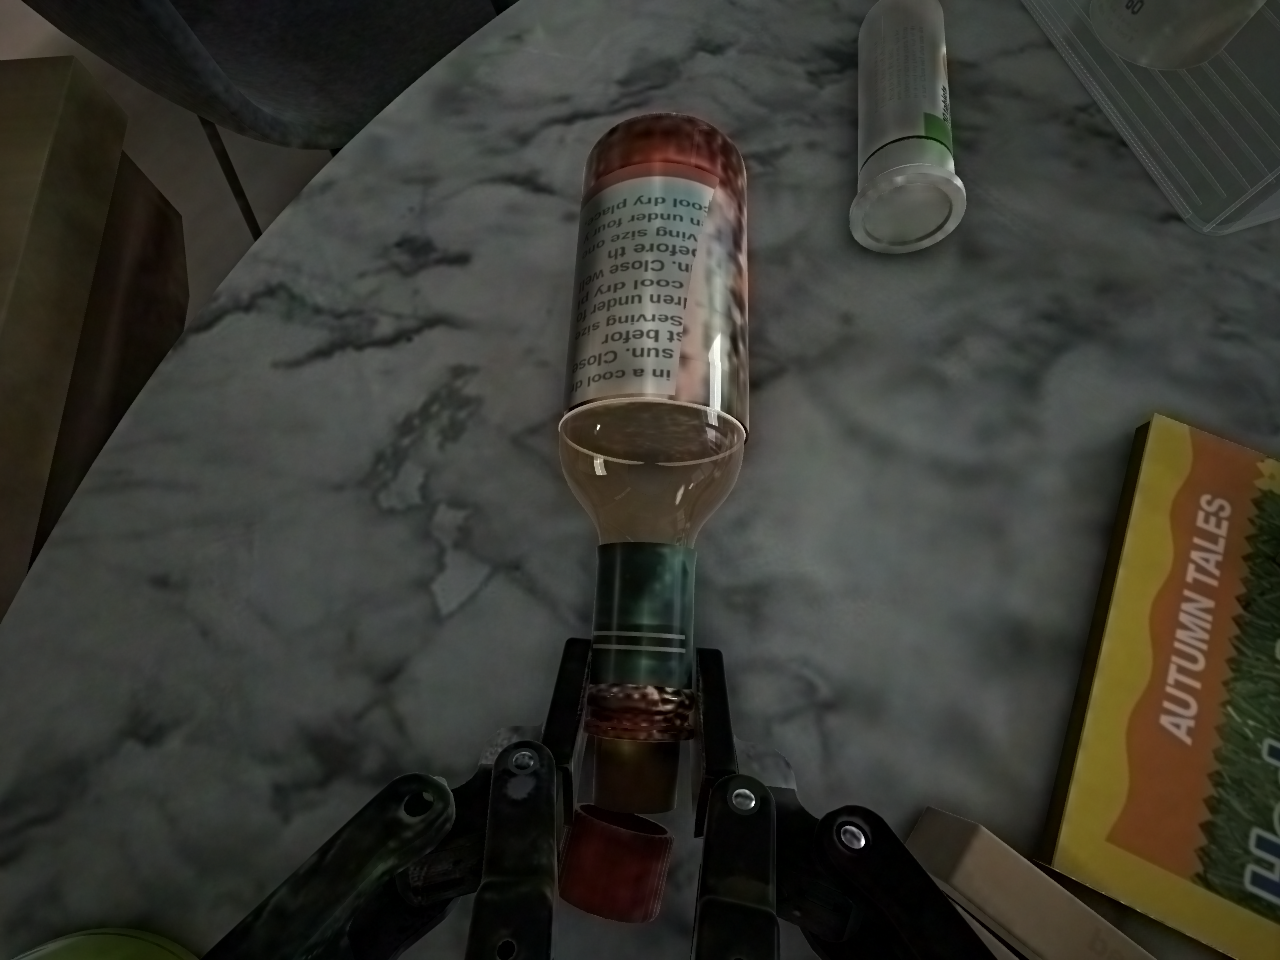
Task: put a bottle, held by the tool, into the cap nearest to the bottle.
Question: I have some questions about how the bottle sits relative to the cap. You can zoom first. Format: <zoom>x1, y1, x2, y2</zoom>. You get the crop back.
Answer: <zoom>410, 470, 860, 920</zoom>
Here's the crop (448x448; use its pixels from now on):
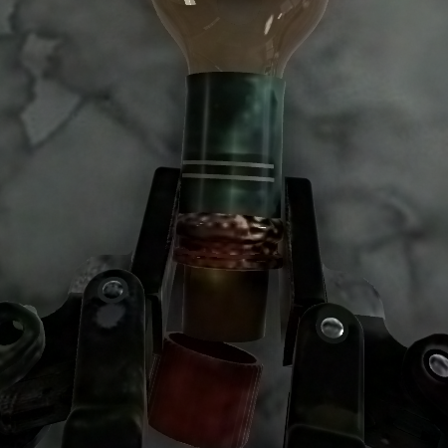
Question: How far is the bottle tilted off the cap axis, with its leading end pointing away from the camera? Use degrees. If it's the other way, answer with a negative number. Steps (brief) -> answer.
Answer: If it were straight, the bottle would be seen about 81° from end-on
It's seen about 79° from end-on
Its rear end leans 81 - 79 = 2° toward the camera, so its leading end points away from the camera
So: 2
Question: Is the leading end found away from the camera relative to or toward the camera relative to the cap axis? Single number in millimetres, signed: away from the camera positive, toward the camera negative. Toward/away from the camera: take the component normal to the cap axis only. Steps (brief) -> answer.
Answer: Leading end at (223, 333), cap at (212, 348)
Gap along the axis ≈ 2.7 mm
Pushed straight in, it lands at (220, 346)
Its miss has a component of 4.1 px away from the camera
Scale that way ≈ 0.86 px/mm
Offset = 4.1 / 0.86 = 4.8 mm
So: 4.8
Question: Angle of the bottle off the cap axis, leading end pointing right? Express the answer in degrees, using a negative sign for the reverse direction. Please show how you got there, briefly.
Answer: Leading end at (223, 333)
50 mm back along its center line: (234, 114)
If it were straight, that would be at (273, 121)
The difference has a component of 39.9 px left
At about 3.96 px/mm, that's 39.9 / 3.96 = 10.1 mm
Its rear end leans asin(10.1 / 50) = 12° that way, so its leading end points right
So: 12
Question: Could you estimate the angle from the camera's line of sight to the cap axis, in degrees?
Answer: 80 deg
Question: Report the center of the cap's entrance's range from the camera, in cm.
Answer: 15.7 cm
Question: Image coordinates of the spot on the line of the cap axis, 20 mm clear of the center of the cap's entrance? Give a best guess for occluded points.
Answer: (234, 254)
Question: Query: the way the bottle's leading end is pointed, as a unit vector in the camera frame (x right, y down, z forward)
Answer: [-0.05, 0.96, -0.28]
